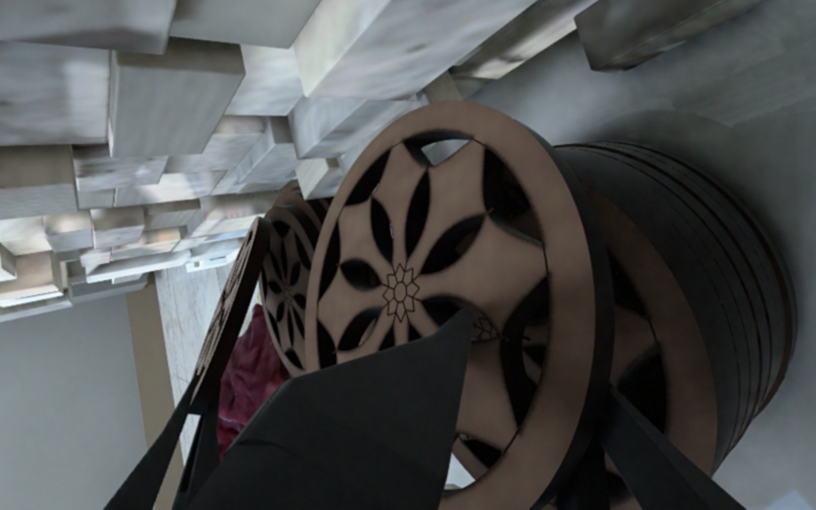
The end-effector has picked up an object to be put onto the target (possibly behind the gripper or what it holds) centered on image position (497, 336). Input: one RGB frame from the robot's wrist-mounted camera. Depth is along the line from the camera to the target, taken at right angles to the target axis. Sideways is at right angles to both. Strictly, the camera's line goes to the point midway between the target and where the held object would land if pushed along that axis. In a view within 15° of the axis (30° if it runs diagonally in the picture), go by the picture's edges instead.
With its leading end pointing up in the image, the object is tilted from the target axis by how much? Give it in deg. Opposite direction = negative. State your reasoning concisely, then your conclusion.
Leading end at (421, 294)
10 mm back along its center line: (399, 292)
If it were straight, that would be at (398, 301)
The difference has a component of 8.5 px up in the image
At about 3.02 px/mm, that's 8.5 / 3.02 = 2.8 mm
Its back end leans asin(2.8 / 10) = 16° that way, so its leading end points down in the image
Final answer: -16
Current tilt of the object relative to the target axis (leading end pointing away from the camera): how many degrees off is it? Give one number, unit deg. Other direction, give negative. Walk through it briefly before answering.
Leading end at (421, 294)
10 mm back along its center line: (399, 292)
If it were straight, that would be at (398, 301)
The difference has a component of 2.6 px toward the camera
At about 1.67 px/mm, that's 2.6 / 1.67 = 1.6 mm
Its back end leans asin(1.6 / 10) = 9° that way, so its leading end points away from the camera
Final answer: 9
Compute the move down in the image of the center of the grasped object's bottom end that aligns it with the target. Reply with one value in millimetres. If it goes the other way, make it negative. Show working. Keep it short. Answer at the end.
Leading end at (421, 294), target at (497, 336)
Gap along the axis ≈ 23.8 mm
Pushed straight on, it lands at (468, 278)
Its miss has a component of 64.9 px up in the image
Scale that way ≈ 2.78 px/mm
Offset = 64.9 / 2.78 = 23.3 mm
Final answer: 23.3
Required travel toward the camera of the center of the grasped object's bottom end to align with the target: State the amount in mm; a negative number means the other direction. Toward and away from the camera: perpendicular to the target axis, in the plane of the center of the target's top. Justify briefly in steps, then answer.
Leading end at (421, 294), target at (497, 336)
Gap along the axis ≈ 23.8 mm
Pushed straight on, it lands at (468, 278)
Its miss has a component of 4.0 px away from the camera
Scale that way ≈ 1.81 px/mm
Offset = 4.0 / 1.81 = 2.2 mm
Final answer: 2.2
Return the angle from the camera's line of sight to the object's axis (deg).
48°
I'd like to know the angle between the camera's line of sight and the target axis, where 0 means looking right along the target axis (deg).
47°
